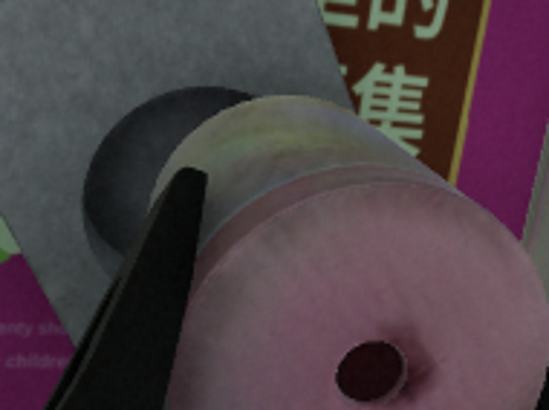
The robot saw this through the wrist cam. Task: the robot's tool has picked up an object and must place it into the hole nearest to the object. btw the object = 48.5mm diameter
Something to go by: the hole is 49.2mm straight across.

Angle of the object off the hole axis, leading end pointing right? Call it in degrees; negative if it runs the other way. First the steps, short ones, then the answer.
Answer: Leading end at x=282, y=226
50 mm back along its center line: x=359, y=354
If it were straight, that would be at x=388, y=347
The difference has a component of 28.8 px left
At about 7.61 px/mm, that's 28.8 / 7.61 = 3.8 mm
Its back end leans asin(3.8 / 50) = 4° that way, so its leading end points right
Final answer: 4
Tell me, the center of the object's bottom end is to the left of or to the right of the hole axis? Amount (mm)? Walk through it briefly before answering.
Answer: Leading end at x=282, y=226, hole at x=206, y=205
Gap along the axis ≈ 25.3 mm
Pushed straight in, it lands at x=251, y=190
Its miss has a component of 45.8 px right
Scale that way ≈ 4.73 px/mm
Offset = 45.8 / 4.73 = 9.7 mm
Final answer: 9.7 mm right
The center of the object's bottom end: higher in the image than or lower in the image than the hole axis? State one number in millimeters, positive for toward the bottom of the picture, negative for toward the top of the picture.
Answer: -2.2
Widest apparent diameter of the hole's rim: 239 px
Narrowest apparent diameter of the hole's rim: 224 px
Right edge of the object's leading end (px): x=408, y=216
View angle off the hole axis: 19 degrees
